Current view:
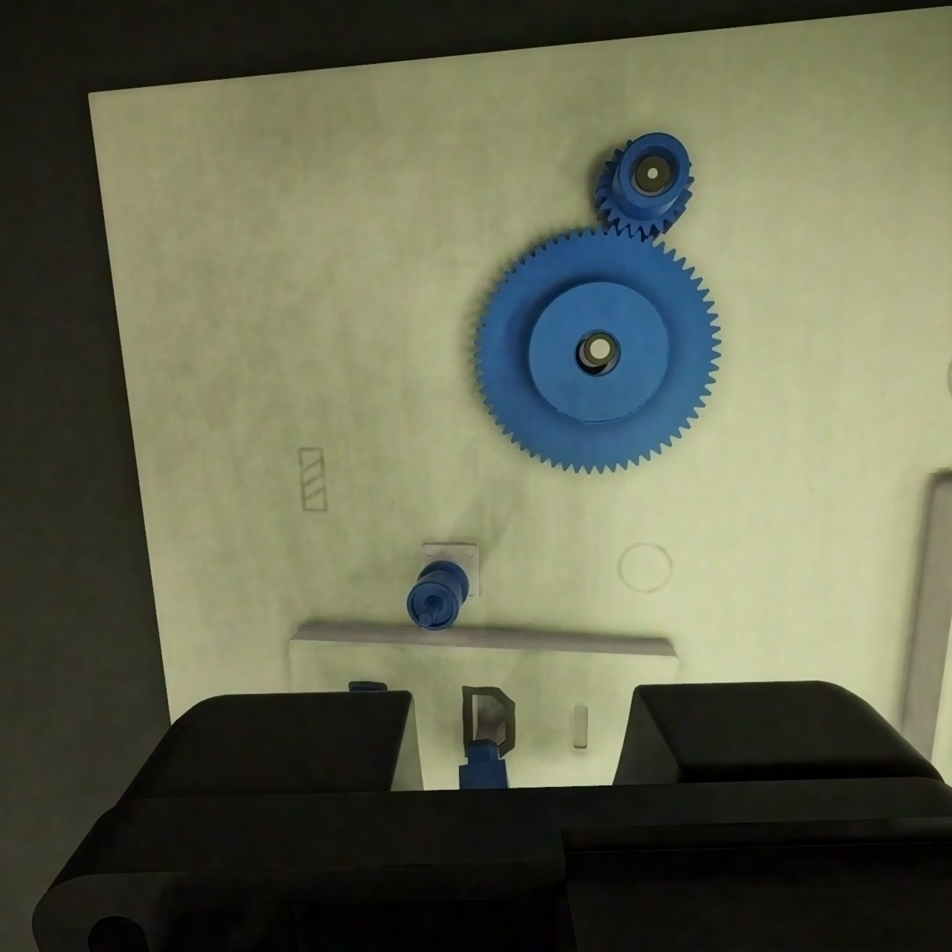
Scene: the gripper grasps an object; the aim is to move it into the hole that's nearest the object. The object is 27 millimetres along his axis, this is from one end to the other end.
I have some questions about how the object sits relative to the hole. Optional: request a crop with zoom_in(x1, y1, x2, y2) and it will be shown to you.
zoom_in(420, 640, 570, 790)
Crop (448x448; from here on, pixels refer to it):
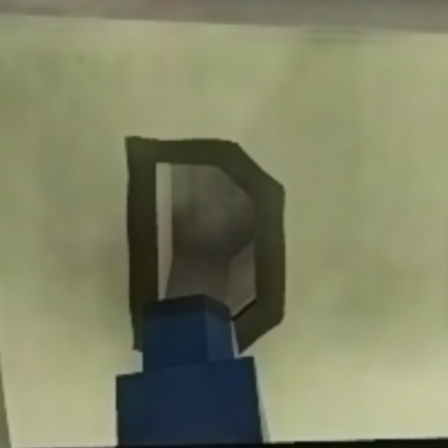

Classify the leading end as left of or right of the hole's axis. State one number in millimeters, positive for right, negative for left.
1.1

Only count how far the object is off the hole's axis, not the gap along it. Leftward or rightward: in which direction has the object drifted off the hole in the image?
Rightward

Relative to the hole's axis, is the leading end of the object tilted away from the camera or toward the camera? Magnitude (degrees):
toward, 6 degrees

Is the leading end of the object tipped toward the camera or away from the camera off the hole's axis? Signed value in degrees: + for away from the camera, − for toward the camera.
-6

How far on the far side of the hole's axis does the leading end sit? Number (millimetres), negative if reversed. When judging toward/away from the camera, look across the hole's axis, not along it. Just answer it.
5.6

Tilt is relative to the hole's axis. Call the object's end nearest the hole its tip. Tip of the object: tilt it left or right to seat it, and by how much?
Right by 10°

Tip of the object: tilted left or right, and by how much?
Left by 10°
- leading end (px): (198, 365)
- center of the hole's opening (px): (205, 249)
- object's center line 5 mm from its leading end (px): (200, 408)
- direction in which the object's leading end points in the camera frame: [-0.03, -0.29, 0.96]
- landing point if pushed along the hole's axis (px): (208, 300)
